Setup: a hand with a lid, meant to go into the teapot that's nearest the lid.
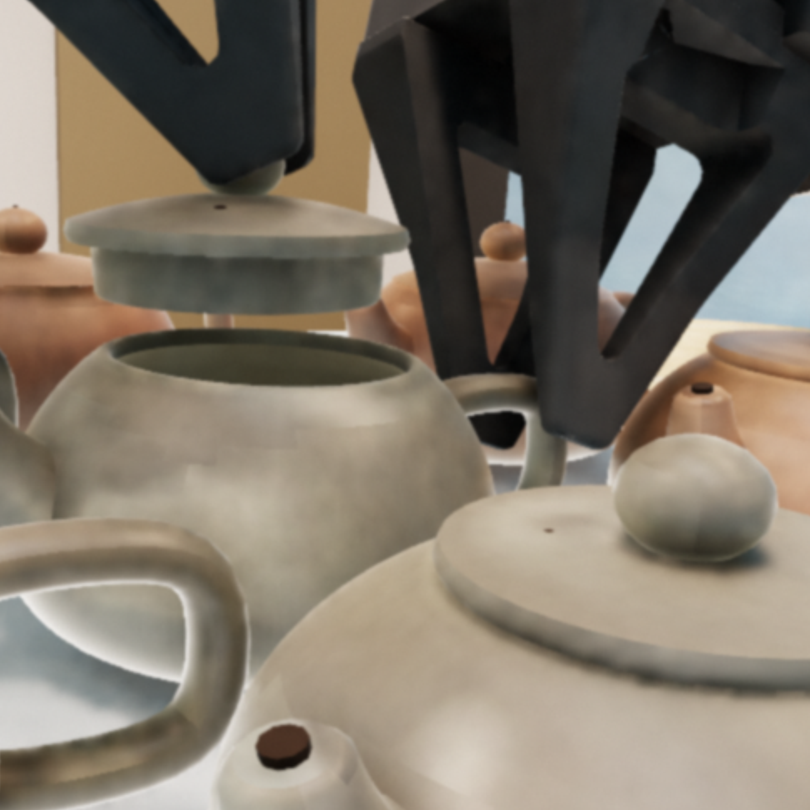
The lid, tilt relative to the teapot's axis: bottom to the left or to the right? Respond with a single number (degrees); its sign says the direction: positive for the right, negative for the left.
1

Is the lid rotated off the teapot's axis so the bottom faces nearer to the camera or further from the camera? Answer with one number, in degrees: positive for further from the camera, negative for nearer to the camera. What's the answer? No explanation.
-1

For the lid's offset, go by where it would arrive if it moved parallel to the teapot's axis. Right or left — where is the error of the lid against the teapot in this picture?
Left

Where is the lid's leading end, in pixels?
(239, 295)

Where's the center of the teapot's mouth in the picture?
(263, 356)

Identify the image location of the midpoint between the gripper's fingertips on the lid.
(265, 174)

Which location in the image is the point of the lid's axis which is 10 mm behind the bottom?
(239, 228)

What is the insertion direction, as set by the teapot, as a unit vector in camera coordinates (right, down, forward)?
[-0.06, 0.95, 0.31]

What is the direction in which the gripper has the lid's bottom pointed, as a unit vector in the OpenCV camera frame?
[-0.03, 0.95, 0.30]

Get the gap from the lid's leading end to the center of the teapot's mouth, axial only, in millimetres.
9

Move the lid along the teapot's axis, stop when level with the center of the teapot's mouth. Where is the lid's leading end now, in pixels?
(237, 353)

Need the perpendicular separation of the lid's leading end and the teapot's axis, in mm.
4
